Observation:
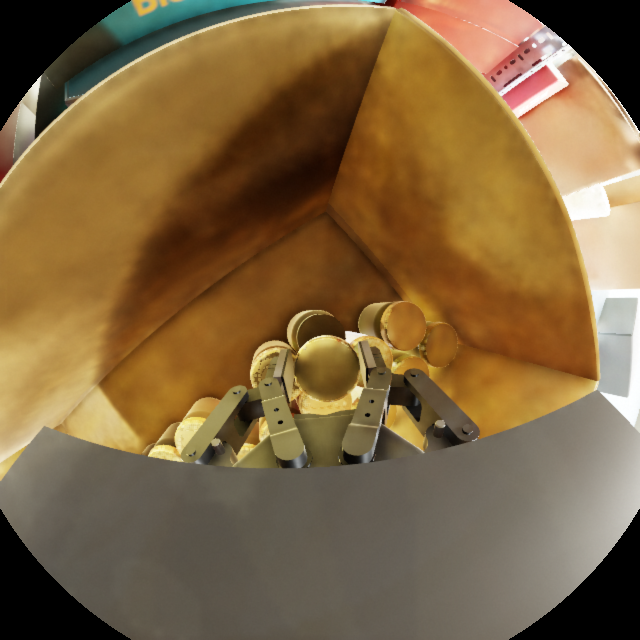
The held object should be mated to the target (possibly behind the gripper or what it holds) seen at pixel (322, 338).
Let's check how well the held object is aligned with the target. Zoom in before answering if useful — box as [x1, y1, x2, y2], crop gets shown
[260, 280, 420, 440]
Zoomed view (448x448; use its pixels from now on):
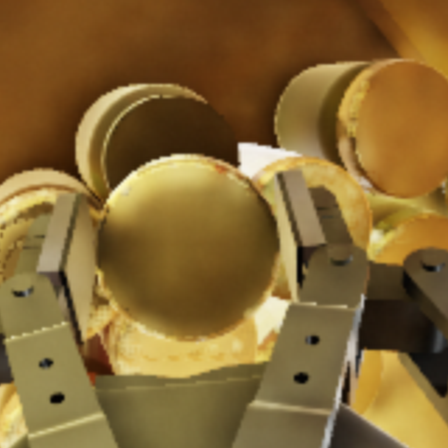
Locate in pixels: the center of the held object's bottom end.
(187, 247)
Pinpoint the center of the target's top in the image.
(175, 163)
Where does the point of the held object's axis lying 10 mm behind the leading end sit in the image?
(186, 252)
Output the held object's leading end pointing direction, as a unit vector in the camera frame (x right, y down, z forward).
[0.06, 0.05, 1.00]
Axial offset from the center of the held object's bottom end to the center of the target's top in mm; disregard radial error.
Unclear when looking along the axis: roughly 19 to 43 mm. A look from the side would settle it.
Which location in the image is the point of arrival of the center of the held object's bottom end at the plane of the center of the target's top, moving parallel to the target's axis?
(162, 226)
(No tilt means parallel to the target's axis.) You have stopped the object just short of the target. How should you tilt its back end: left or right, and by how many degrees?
Right, 16°
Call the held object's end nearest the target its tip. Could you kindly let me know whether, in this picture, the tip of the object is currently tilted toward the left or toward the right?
The tip is tilted toward the right.
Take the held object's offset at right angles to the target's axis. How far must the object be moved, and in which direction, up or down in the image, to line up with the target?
20.0 mm up
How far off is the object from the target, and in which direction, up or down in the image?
20.0 mm down
